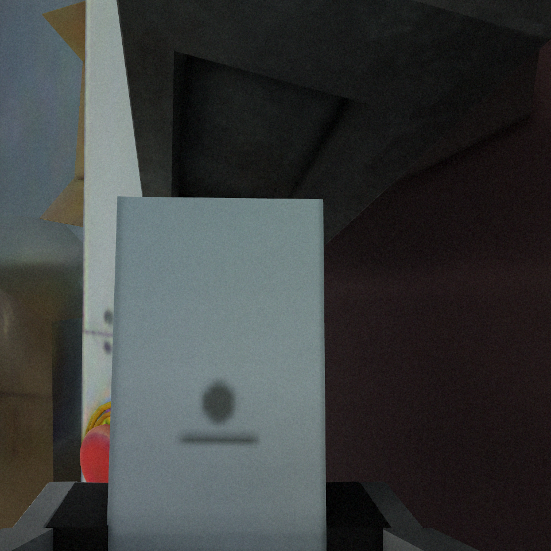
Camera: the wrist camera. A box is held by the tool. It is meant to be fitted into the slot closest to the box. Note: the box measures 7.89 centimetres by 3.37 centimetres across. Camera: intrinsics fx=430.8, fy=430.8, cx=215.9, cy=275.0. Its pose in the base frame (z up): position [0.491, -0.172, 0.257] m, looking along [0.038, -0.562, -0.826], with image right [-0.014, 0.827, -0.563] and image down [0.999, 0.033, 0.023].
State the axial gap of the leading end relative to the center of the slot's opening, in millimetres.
17.6 mm
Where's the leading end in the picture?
(217, 238)
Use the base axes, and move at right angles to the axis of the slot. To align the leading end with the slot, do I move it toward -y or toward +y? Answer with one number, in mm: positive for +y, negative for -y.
0.3
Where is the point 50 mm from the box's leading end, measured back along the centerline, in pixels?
(215, 440)
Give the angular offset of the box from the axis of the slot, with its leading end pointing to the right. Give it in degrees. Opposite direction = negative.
-13
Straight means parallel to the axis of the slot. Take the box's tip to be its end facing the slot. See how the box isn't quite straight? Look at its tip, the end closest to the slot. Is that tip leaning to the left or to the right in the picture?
Left
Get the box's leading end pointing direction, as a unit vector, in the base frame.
[-0.99, -0.07, -0.10]
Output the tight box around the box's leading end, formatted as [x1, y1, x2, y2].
[117, 196, 323, 258]
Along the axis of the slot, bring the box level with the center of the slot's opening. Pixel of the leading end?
(232, 178)
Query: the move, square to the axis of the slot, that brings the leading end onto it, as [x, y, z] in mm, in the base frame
[0.9, 0.3, -2.3]
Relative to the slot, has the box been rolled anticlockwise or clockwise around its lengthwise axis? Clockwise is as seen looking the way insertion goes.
anticlockwise
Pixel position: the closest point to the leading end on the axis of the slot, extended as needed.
(223, 242)
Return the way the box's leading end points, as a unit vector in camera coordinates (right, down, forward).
[0.01, -1.00, 0.08]
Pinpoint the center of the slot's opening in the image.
(237, 182)
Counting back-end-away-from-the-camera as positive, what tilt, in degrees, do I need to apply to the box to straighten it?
-11 degrees
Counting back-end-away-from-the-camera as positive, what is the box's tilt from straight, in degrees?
11 degrees
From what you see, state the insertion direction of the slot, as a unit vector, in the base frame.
[-0.93, 0.00, -0.37]
